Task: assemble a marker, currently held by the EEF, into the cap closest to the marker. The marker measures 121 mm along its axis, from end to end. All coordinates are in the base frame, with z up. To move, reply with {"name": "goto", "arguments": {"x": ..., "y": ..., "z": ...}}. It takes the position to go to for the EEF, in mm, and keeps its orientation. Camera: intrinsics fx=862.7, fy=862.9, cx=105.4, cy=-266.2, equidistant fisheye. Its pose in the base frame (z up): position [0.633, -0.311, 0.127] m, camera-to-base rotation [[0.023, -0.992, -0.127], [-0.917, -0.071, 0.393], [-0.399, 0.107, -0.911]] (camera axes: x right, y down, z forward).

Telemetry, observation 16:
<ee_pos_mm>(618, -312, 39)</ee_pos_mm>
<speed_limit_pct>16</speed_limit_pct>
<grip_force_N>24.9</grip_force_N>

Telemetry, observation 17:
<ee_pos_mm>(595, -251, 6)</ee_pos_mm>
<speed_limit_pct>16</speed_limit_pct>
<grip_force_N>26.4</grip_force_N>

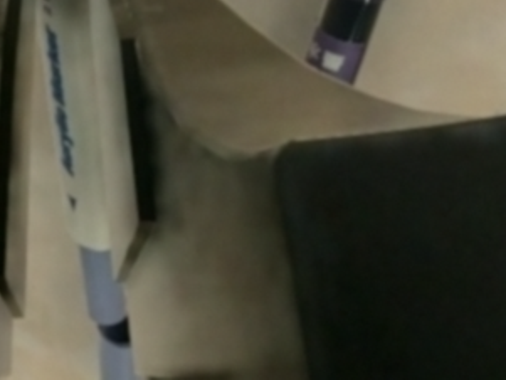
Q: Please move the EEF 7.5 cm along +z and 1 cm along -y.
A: {"name": "goto", "arguments": {"x": 595, "y": -261, "z": 81}}
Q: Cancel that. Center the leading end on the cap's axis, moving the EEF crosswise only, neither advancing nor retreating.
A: {"name": "goto", "arguments": {"x": 595, "y": -253, "z": 2}}
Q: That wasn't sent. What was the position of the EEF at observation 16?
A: (618, -312, 39)
